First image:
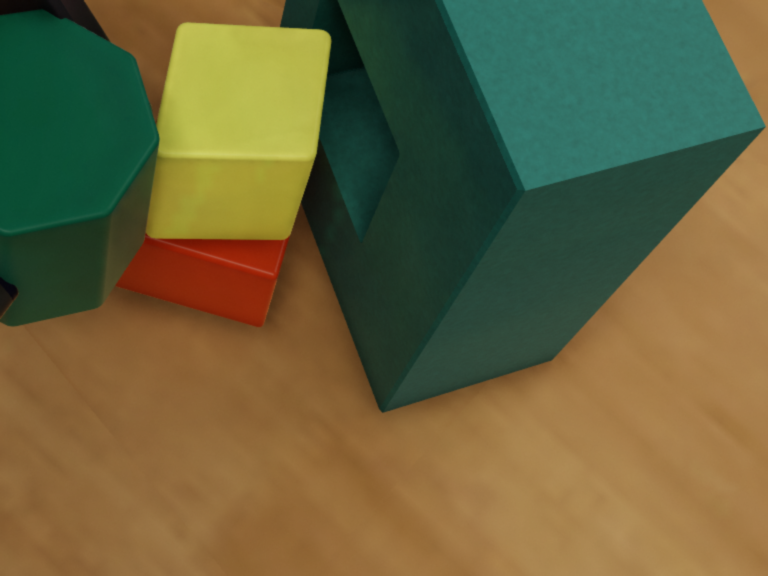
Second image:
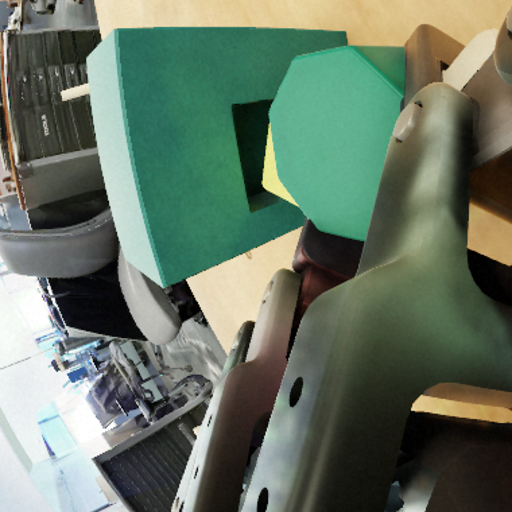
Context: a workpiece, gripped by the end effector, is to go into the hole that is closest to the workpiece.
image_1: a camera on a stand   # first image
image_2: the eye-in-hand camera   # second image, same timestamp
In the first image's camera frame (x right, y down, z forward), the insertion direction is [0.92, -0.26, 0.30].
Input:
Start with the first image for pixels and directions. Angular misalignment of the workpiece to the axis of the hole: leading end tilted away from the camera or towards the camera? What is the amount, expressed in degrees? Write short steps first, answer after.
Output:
Leading end at [140, 153]
20 mm back along its center line: [20, 175]
If it were straight, that would be at [21, 181]
The difference has a component of 0.1 px towards the camera
At about 0.47 px/mm, that's 0.1 / 0.47 = 0.2 mm
Its rear end leans asin(0.2 / 20) = 1° that way, so its leading end points away from the camera
So: 1° away
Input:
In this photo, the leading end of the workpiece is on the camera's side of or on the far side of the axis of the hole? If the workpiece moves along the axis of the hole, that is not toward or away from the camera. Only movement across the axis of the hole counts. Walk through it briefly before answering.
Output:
The first image: leading end at [140, 153], hole at [344, 115]
The second image: leading end at [328, 131], hole at [281, 148]
Let g be the gap along the axis, d the offset away from the first image's camera, and s the offset downward in the first image
s ≈ -1.7 mm
In the first image it looks 34.7 mm out along the axis: 0.95 g + 0.31 d = 34.7
In the second image it looks 12.2 mm out along the axis: 0.65 g + 0.73 d + 0.21 s = 12.2
Solving: g = 43.6 mm, d = -21.6 mm
So: camera's side
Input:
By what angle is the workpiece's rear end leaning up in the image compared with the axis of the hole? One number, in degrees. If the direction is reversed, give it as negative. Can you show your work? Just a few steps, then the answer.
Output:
Leading end at [140, 153]
20 mm back along its center line: [20, 175]
If it were straight, that would be at [21, 181]
The difference has a component of 6.0 px up in the image
At about 6.19 px/mm, that's 6.0 / 6.19 = 1.0 mm
Its rear end leans asin(1.0 / 20) = 3° that way, so its leading end points down in the image
So: 3
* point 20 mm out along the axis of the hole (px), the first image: [245, 138]
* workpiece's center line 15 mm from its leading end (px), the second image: [374, 131]
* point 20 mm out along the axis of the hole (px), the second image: [319, 148]
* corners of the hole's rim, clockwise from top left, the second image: [230, 104], [309, 93], [323, 184], [250, 213]
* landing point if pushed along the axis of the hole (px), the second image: [236, 137]
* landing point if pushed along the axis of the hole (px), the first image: [377, 98]
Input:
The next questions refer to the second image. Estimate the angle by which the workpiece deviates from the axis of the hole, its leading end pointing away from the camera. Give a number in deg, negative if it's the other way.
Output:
2
